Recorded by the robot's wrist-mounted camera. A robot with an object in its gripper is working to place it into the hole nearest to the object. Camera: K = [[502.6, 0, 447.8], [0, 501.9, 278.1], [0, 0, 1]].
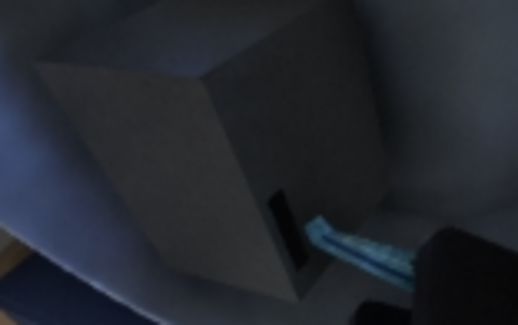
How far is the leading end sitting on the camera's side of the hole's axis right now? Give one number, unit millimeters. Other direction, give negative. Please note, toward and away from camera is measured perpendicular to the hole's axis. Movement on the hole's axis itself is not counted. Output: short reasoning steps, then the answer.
Leading end at (306, 228), hole at (289, 232)
Gap along the axis ≈ 2.8 mm
Pushed straight in, it lands at (296, 226)
Its miss has a component of 5.1 px away from the camera
Scale that way ≈ 2.85 px/mm
Offset = 5.1 / 2.85 = 1.8 mm
Final answer: -1.8
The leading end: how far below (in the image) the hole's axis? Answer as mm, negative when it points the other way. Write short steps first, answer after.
Leading end at (306, 228), hole at (289, 232)
Gap along the axis ≈ 2.8 mm
Pushed straight in, it lands at (296, 226)
Its miss has a component of 7.7 px up in the image
Scale that way ≈ 4.53 px/mm
Offset = 7.7 / 4.53 = 1.7 mm
Final answer: -1.7
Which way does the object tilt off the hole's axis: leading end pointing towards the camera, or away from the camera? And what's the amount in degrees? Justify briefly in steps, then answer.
If it were straight, the object would be seen about 55° from end-on
It's seen about 56° from end-on
Its tail end leans 56 - 55 = 1° away from the camera, so its leading end points towards the camera
Final answer: Towards, 1°
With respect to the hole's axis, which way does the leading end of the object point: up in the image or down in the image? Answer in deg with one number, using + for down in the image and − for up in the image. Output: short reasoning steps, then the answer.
Leading end at (306, 228)
20 mm back along its center line: (382, 261)
If it were straight, that would be at (386, 245)
The difference has a component of 16.1 px down in the image
At about 4.8 px/mm, that's 16.1 / 4.8 = 3.4 mm
Its tail end leans asin(3.4 / 20) = 10° that way, so its leading end points up in the image
Final answer: -10
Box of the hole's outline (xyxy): [266, 187, 309, 273]
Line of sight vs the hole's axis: 53°
